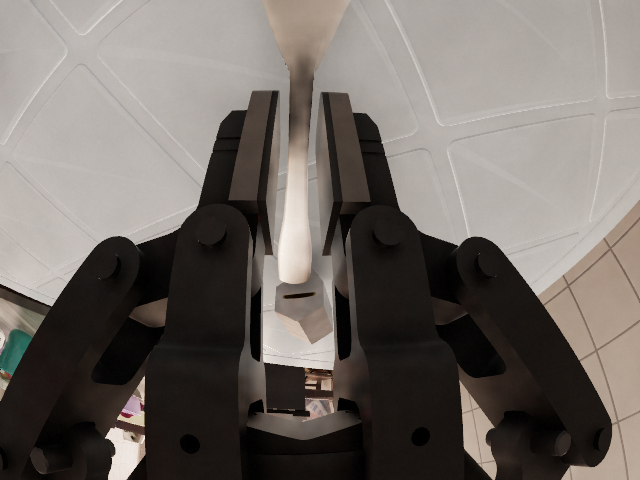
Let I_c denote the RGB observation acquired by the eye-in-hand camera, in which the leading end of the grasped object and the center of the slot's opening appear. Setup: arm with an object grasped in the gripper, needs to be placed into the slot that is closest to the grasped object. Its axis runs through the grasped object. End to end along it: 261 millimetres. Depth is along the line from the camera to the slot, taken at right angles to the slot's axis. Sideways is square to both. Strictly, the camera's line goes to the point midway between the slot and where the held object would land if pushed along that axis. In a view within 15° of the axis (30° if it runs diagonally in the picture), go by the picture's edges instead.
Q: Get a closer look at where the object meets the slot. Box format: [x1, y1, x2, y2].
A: [220, 200, 340, 320]
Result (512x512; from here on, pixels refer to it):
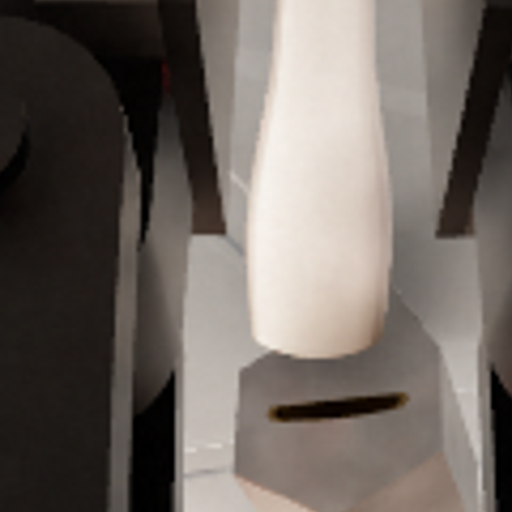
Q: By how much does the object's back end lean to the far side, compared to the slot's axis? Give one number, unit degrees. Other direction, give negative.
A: -14
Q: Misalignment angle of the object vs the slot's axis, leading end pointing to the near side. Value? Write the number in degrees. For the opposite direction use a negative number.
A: -14
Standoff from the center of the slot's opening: 8 mm
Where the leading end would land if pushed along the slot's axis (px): (332, 384)
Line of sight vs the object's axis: 25 degrees
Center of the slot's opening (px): (336, 409)
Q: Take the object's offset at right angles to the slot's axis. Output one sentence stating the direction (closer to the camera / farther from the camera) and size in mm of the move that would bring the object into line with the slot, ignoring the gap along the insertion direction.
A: Move it 4 mm closer to the camera.
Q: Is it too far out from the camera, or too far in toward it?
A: Too far out from the camera, 4 mm.
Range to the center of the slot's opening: 16.8 cm
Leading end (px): (318, 354)
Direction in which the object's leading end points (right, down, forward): [-0.07, 0.55, 0.84]
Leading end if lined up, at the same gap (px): (322, 379)
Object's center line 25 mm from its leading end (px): (316, 262)
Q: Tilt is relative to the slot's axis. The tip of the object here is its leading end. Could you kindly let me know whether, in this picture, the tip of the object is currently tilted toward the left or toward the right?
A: The tip is tilted toward the left.
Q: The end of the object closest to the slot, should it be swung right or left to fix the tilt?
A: It should be swung right.
